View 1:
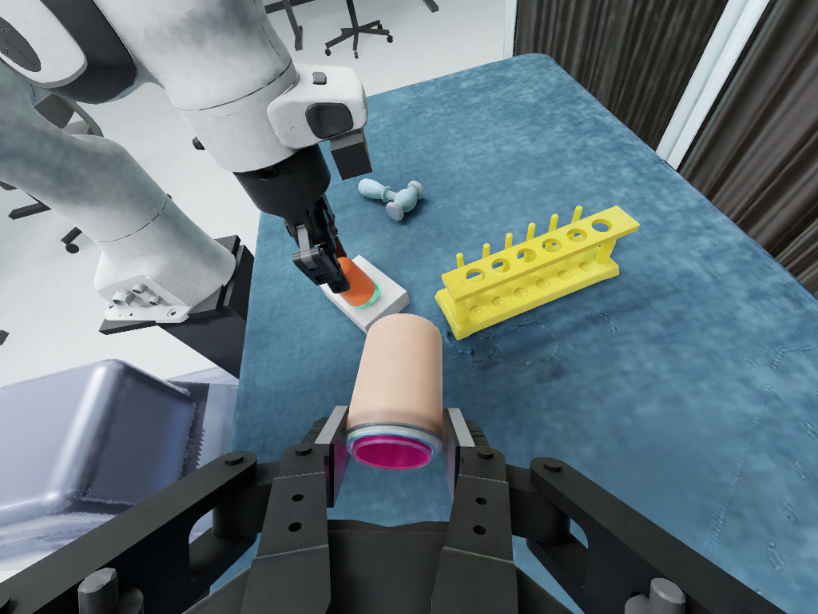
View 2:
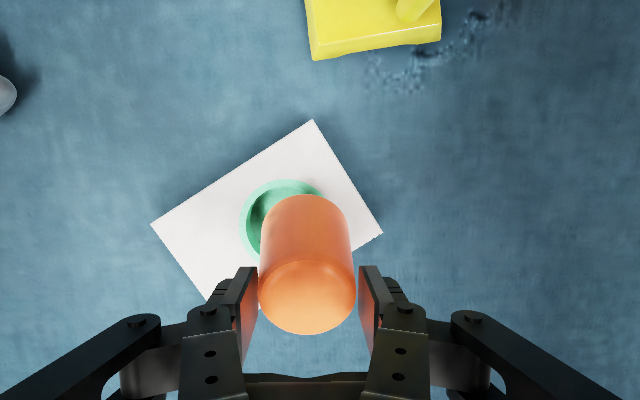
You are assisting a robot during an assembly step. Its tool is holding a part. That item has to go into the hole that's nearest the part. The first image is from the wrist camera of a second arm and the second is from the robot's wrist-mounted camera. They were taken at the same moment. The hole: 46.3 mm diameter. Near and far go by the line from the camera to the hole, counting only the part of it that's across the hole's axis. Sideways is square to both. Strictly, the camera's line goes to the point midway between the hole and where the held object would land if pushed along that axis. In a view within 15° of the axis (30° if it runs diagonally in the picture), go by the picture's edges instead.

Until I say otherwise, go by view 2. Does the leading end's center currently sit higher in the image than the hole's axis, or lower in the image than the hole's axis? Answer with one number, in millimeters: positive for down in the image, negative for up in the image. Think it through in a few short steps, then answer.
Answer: Leading end at x=305, y=233, hole at x=286, y=226
Gap along the axis ≈ 17.1 mm
Pushed straight in, it lands at x=305, y=226
Its miss has a component of 0.3 px up in the image
Scale that way ≈ 1.71 px/mm
Offset = 0.3 / 1.71 = 0.2 mm
Final answer: -0.2
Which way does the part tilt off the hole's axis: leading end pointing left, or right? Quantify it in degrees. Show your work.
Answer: Leading end at x=305, y=233
50 mm back along its center line: x=304, y=294
If it were straight, that would be at x=304, y=265
The difference has a component of 0.7 px left
At about 2.51 px/mm, that's 0.7 / 2.51 = 0.3 mm
Its rear end leans asin(0.3 / 50) = 0° that way
Final answer: 0°
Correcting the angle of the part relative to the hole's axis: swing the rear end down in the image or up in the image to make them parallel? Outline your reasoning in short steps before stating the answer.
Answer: Leading end at x=305, y=233
50 mm back along its center line: x=304, y=294
If it were straight, that would be at x=304, y=265
The difference has a component of 30.7 px down in the image
At about 2.39 px/mm, that's 30.7 / 2.39 = 12.8 mm
Its rear end leans asin(12.8 / 50) = 15° that way, so its leading end points up in the image
Final answer: up
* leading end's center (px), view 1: x=360, y=291
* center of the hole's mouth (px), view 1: x=363, y=293
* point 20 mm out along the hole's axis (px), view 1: x=358, y=284
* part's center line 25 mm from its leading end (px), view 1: x=350, y=281
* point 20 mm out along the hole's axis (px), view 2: x=284, y=235
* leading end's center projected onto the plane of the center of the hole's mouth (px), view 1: x=364, y=299
